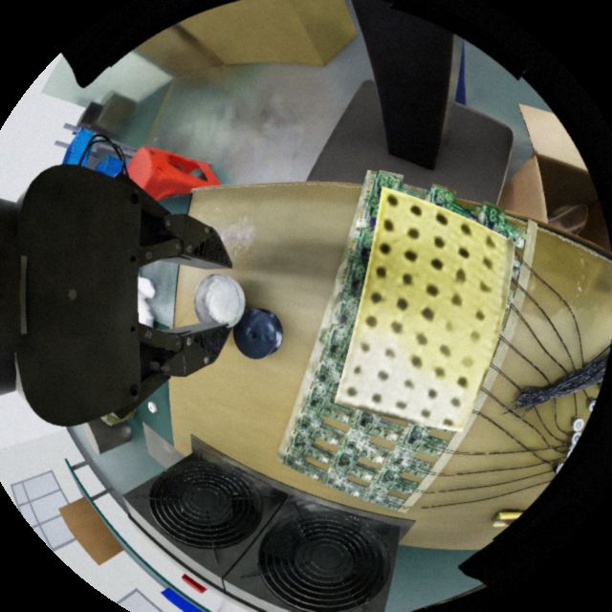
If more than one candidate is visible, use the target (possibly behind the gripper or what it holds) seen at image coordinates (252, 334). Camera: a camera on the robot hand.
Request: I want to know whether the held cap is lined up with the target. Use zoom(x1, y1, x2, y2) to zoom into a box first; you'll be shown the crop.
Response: zoom(120, 230, 300, 410)
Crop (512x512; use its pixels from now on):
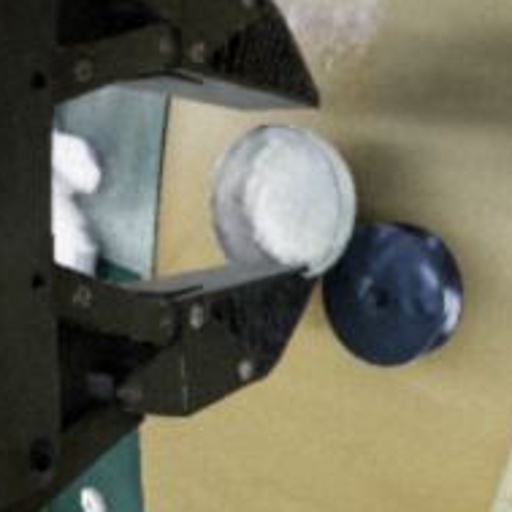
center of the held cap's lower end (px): (286, 205)
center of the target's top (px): (377, 297)
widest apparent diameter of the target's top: 143 px
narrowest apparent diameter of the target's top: 115 px
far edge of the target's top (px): (322, 302)
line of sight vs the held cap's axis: 31°
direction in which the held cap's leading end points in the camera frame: [0.20, -0.05, 0.98]
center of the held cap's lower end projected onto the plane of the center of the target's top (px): (298, 204)
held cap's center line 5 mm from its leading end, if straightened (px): (275, 205)
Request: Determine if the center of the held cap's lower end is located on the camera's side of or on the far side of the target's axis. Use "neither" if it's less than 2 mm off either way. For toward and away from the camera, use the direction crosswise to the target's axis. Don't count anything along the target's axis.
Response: far side
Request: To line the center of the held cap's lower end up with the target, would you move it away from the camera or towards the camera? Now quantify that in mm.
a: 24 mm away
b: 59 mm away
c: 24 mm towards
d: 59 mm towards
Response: c
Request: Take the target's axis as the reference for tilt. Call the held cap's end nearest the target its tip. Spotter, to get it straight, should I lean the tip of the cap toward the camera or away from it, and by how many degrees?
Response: Toward the camera, 10°
